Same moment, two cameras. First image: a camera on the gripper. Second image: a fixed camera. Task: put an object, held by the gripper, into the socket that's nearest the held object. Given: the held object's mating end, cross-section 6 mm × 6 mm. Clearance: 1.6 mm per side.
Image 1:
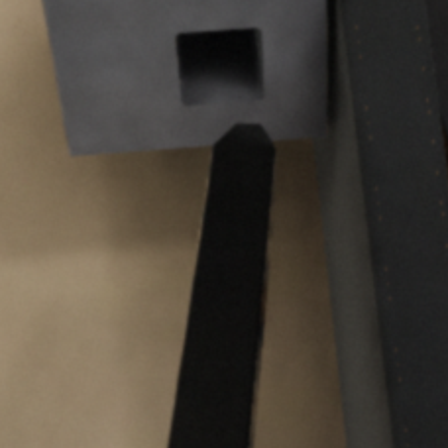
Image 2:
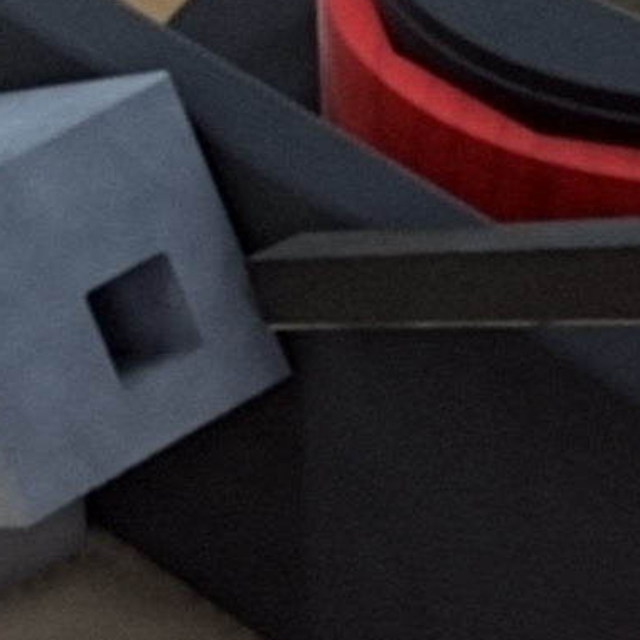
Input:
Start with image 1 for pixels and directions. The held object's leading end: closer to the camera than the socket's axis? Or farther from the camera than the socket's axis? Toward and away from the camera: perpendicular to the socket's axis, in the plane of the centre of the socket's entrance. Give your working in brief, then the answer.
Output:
Image 1: leading end at (248, 134), socket at (220, 67)
Image 2: leading end at (253, 281), socket at (145, 320)
Let g be the gap along the axis, d the offset away from image 1's camera, and s the offset to the right in image 1
s ≈ 1.9 mm
In image 1 it looks 6.8 mm out along the axis: 0.55 g + 0.84 d - 0.01 s = 6.8
In image 2 it looks -2.5 mm across the axis (down is positive): 0.91 d - 0.41 s = -2.5
Solving: g = 15.3 mm, d = -1.9 mm
=> Closer
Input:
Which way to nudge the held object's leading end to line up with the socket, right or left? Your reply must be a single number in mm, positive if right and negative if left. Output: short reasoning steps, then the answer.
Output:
Leading end at (248, 134), socket at (220, 67)
Gap along the axis ≈ 15.3 mm
Pushed straight in, it lands at (236, 50)
Its miss has a component of 18.0 px right
Scale that way ≈ 9.27 px/mm
Offset = 18.0 / 9.27 = 1.9 mm
=> -1.9
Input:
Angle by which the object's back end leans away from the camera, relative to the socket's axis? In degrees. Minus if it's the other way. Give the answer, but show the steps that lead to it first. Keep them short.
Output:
If it were straight, the object would be seen about 36° from end-on
It's seen about 35° from end-on
Its back end leans 36 - 35 = 1° closer to the camera, so its leading end points farther from the camera
=> -1
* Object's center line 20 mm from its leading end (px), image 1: (233, 263)
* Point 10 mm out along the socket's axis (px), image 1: (227, 121)
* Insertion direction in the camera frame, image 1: [-0.13, -0.70, 0.71]
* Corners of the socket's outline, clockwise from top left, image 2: (82, 294), (165, 248), (206, 347), (124, 393)
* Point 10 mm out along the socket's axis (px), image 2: (210, 315)
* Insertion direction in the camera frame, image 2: [-0.52, 0.08, 0.85]
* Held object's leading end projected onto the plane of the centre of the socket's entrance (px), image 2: (152, 290)
